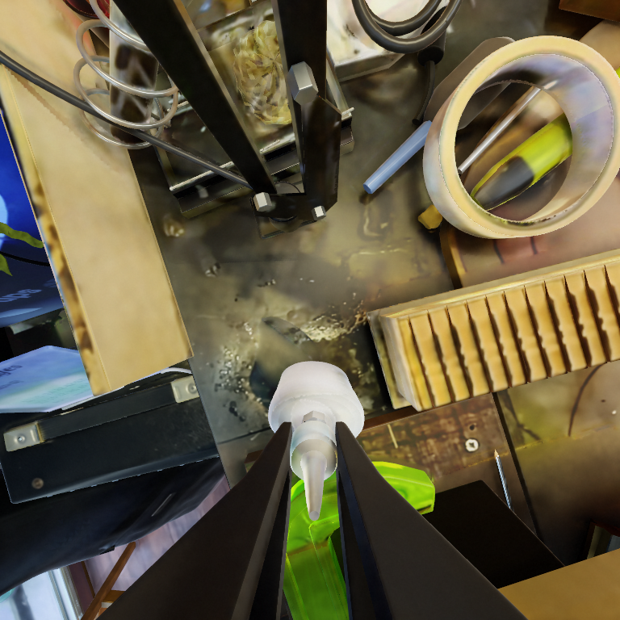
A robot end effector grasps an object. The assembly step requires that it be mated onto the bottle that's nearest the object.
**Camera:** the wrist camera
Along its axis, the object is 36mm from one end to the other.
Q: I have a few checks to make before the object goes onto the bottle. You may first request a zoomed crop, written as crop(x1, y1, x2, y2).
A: crop(220, 360, 390, 530)
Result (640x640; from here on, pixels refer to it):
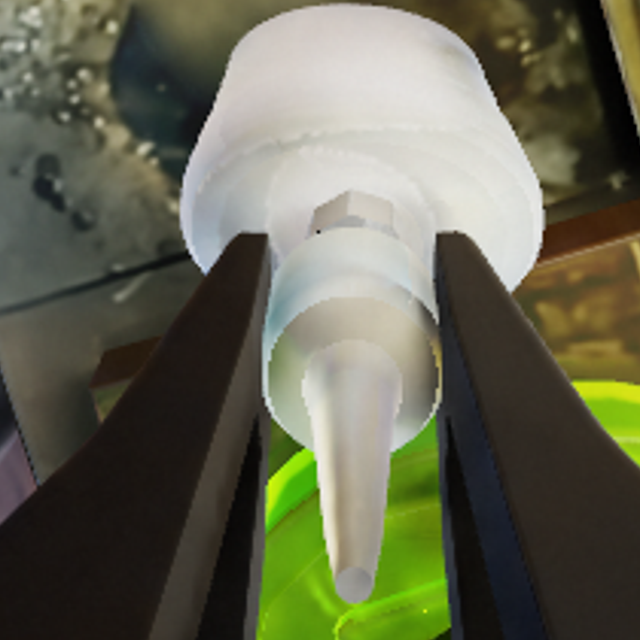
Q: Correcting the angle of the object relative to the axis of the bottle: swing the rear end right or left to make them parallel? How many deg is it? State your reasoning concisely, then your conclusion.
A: Leading end at (352, 312)
30 mm back along its center line: (353, 528)
If it were straight, that would be at (350, 513)
The difference has a component of 3.5 px right
At about 14.72 px/mm, that's 3.5 / 14.72 = 0.2 mm
Its rear end leans asin(0.2 / 30) = 0° that way
Answer: 0 deg
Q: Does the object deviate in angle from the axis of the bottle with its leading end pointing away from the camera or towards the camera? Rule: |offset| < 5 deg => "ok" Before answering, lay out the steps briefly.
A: If it were straight, the object would be seen about 25° from end-on
It's seen about 27° from end-on
Its rear end leans 27 - 25 = 2° away from the camera, so its leading end points towards the camera
Answer: ok
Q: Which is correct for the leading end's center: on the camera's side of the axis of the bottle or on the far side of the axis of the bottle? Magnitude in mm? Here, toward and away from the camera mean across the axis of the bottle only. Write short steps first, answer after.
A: Leading end at (352, 312), bottle at (356, 271)
Gap along the axis ≈ 15.5 mm
Pushed straight on, it lands at (352, 246)
Its miss has a component of 24.8 px towards the camera
Scale that way ≈ 9.15 px/mm
Offset = 24.8 / 9.15 = 2.7 mm
Answer: 2.7 mm to the camera's side
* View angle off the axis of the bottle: 23 deg
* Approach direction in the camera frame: [0.02, -0.02, 1.00]
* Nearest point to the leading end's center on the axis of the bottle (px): (356, 340)
